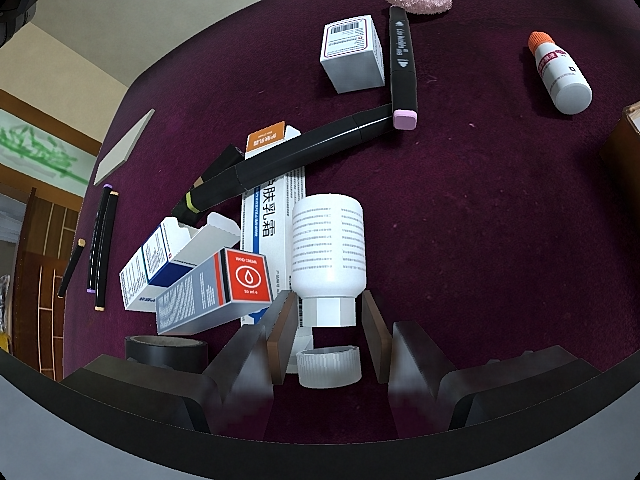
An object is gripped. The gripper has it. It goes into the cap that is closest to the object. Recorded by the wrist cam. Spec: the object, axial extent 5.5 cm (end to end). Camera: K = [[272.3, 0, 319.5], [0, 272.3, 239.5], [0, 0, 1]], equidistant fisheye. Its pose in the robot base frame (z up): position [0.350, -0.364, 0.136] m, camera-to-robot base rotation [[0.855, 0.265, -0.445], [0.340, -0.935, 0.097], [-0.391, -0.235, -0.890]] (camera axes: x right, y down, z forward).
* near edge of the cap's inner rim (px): [327, 353]
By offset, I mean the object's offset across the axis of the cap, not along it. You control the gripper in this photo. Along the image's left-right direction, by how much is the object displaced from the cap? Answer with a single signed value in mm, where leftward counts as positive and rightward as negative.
-1.9 mm
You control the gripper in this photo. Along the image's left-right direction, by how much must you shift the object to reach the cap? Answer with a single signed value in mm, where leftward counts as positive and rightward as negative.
+1.9 mm
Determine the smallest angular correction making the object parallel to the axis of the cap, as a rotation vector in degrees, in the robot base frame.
[1, 1, 5]
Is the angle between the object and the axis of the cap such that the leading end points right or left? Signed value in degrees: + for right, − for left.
-5
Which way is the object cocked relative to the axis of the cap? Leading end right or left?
left
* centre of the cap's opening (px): [327, 350]
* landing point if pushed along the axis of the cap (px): [331, 351]
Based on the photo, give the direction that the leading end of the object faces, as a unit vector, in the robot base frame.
[0.39, -0.92, 0.02]
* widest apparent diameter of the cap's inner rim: 54 px
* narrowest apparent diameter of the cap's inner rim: 6 px
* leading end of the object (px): [329, 326]
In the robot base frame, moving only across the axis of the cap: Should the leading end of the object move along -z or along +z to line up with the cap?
-z
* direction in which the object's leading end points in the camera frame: [0.01, 0.96, -0.28]
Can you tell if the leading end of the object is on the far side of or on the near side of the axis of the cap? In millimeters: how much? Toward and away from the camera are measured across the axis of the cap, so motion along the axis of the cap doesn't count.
Unclear from this view: probably between 20.0 mm to the near side and 1.0 mm to the near side. I'd look again from closer, or from another side.
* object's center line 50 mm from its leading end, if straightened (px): [318, 218]
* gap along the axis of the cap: 11.6 mm
